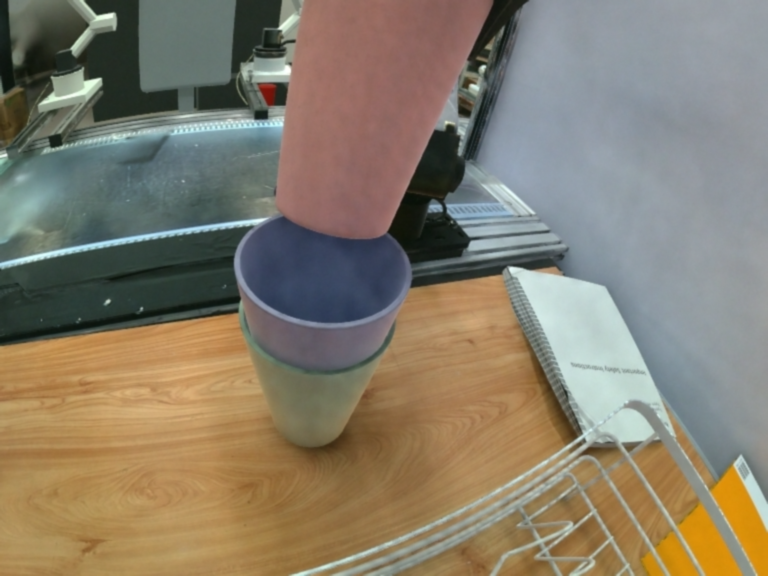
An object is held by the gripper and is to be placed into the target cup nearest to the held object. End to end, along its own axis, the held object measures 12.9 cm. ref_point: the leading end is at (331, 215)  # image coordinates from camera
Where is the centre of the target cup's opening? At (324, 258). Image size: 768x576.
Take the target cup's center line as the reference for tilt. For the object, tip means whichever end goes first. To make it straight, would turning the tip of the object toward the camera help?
No
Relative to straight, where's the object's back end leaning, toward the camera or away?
It's leaning away from the camera.
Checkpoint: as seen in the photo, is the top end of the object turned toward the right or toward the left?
right
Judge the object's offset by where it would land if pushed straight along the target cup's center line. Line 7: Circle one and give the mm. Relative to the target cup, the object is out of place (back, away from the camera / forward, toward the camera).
Back, away from the camera, 25.1 mm
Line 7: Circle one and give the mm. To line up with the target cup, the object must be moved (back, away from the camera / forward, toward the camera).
Forward, toward the camera, 25.1 mm
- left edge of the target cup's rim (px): (241, 249)
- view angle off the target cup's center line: 50.5 degrees
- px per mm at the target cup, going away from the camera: 1.3
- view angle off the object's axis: 71.5 degrees
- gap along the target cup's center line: 8.7 mm
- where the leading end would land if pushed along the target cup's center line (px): (329, 229)
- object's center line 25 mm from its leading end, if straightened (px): (337, 173)
